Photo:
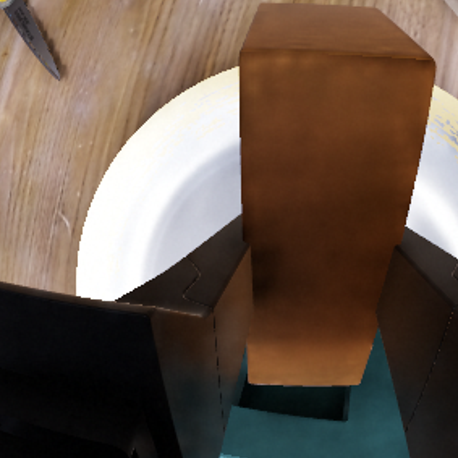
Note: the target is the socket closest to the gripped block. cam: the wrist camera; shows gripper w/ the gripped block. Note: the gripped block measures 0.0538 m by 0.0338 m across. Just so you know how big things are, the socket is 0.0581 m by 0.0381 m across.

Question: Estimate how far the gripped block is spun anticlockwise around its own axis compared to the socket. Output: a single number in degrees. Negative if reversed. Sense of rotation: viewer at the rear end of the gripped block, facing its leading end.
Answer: 8
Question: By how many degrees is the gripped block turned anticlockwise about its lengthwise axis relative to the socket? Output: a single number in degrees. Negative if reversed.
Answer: 8
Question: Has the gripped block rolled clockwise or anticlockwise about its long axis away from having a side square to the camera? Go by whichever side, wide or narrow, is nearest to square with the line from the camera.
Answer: anticlockwise
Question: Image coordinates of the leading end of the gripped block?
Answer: x=303, y=321
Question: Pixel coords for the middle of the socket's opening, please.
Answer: x=300, y=345
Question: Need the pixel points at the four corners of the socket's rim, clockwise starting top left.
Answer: x=264, y=283, x=356, y=294, x=347, y=422, x=229, y=405
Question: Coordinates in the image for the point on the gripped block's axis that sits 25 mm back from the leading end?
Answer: x=308, y=271
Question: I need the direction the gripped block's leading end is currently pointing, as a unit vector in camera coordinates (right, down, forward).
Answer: [-0.02, 0.89, 0.45]
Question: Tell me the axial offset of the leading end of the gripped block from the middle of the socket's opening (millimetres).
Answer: 12.5
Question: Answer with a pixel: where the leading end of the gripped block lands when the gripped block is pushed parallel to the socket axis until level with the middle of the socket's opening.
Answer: x=300, y=342
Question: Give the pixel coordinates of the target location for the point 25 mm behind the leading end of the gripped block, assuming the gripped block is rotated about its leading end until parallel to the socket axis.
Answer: x=308, y=271
